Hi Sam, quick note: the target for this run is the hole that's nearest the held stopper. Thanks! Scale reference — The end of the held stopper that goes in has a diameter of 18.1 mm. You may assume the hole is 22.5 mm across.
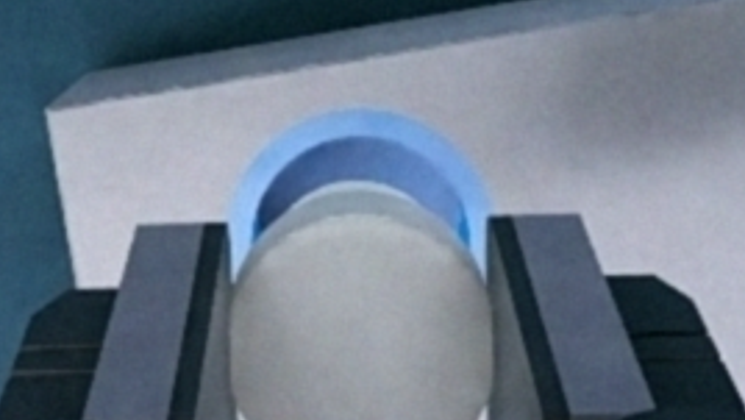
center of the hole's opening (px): x=360, y=244
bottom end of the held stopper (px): x=356, y=271
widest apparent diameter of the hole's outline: 219 px
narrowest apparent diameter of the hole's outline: 216 px
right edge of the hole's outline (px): x=470, y=245
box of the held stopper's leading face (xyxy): [263, 178, 450, 363]
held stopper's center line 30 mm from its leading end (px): x=361, y=351
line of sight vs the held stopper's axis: 11 degrees
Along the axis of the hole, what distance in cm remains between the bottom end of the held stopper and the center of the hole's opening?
Hard to tell when looking along the axis: about 1.9 to 4.1 cm. A look from the side would settle it.
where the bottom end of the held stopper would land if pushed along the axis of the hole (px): x=355, y=213
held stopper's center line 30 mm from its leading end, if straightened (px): x=359, y=353
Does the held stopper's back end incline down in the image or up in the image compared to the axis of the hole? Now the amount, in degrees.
0 degrees
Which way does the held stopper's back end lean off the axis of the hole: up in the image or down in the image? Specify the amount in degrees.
0 degrees
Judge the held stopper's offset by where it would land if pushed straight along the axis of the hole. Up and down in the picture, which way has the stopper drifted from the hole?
Up
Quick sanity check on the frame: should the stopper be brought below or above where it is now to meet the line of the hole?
Below
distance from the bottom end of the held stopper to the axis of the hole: 0.3 cm
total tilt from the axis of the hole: 0 degrees
